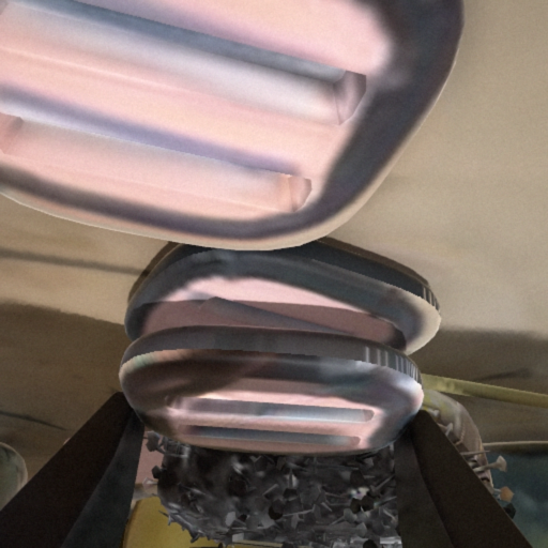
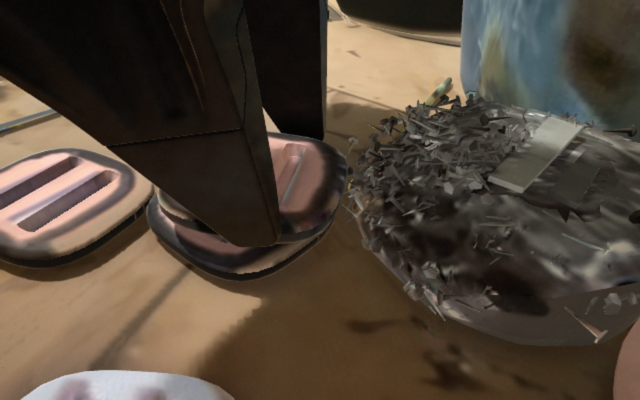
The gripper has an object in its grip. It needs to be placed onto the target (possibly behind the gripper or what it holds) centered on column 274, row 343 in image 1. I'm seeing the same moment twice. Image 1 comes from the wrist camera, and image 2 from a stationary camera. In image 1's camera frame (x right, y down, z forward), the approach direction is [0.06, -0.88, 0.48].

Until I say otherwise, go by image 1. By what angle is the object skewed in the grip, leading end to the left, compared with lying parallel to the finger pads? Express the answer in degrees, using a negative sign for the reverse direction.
-1
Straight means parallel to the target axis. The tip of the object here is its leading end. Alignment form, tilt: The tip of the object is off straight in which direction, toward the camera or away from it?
The tip is off straight by 2° away from the camera.
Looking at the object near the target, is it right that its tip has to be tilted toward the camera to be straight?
Yes
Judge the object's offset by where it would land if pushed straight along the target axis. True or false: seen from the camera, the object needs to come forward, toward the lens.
True
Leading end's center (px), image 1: [271, 381]
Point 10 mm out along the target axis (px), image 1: [270, 404]
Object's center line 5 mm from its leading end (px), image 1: [269, 411]
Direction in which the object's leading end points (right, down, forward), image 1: [0.07, -0.86, 0.50]
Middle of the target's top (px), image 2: [242, 201]
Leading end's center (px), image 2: [257, 189]
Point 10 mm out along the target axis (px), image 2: [241, 170]
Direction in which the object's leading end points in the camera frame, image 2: [-0.04, 0.81, 0.59]
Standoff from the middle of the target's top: 4.9 mm
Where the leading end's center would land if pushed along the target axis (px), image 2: [257, 204]
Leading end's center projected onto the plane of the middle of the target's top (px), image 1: [273, 353]
